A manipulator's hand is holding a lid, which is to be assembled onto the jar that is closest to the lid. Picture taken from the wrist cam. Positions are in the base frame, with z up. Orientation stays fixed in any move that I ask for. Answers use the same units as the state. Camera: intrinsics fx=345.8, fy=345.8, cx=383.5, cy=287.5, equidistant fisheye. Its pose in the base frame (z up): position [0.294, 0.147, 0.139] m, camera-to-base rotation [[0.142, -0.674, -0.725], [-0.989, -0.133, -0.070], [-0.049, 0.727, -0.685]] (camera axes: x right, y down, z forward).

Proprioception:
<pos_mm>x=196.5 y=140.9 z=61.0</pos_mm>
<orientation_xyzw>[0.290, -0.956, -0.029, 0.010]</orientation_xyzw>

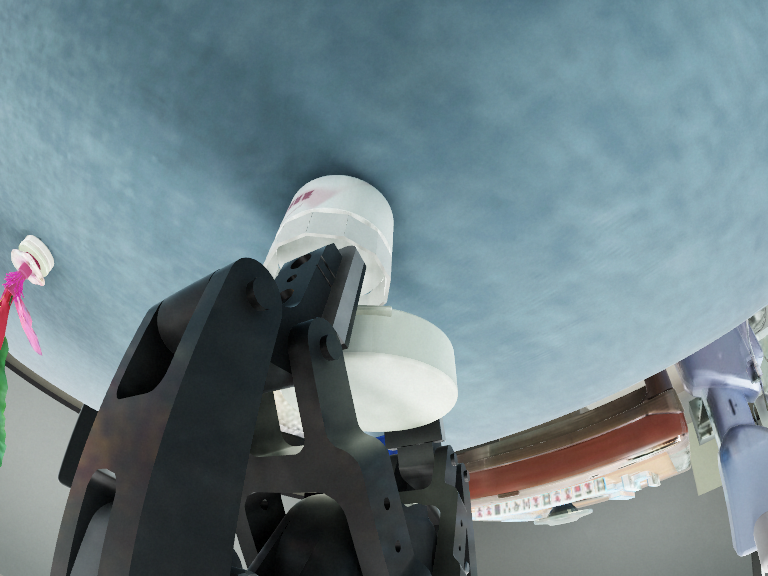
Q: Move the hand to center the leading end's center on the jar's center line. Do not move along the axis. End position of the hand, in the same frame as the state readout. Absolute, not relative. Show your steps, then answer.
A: Now at x=196.5 y=140.9 z=61.0
Move by x=-4.4 y=20.3 z=0.0
x: 196.5 - 4.4 = 192.1
y: 140.9 + 20.3 = 161.2
z: 61.0 + 0.0 = 61.0
So: x=192.1 y=161.2 z=61.0
